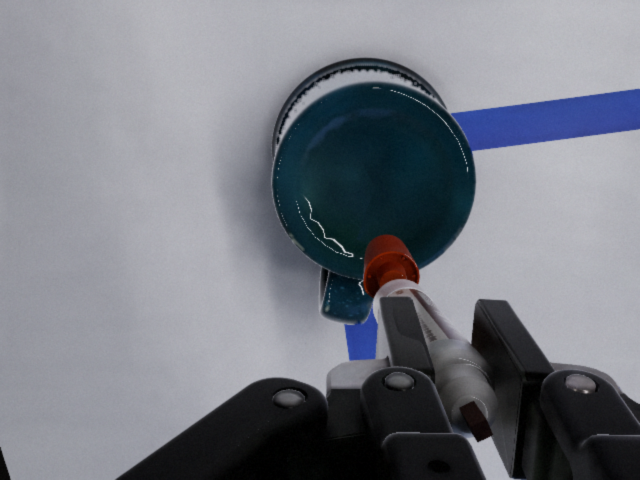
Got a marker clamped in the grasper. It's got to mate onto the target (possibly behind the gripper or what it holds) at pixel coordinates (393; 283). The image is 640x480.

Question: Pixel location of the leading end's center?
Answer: [400, 306]
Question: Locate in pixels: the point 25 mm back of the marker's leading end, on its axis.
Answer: [411, 323]
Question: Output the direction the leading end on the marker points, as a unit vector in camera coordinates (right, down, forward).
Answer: [-0.02, -0.10, 0.99]
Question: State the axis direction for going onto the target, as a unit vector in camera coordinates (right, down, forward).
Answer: [0.00, -0.32, 0.95]
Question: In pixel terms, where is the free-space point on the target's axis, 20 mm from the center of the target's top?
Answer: [399, 309]
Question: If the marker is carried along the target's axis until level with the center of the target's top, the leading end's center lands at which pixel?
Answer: [399, 301]
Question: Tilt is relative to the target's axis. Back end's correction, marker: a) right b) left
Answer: b
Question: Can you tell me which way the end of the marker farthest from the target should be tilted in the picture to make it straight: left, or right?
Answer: Left
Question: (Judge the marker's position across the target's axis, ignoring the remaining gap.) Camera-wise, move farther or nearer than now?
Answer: Nearer
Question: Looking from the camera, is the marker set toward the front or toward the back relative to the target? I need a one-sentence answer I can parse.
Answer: It is set toward the back.
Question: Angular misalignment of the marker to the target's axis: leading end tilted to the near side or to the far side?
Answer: far side
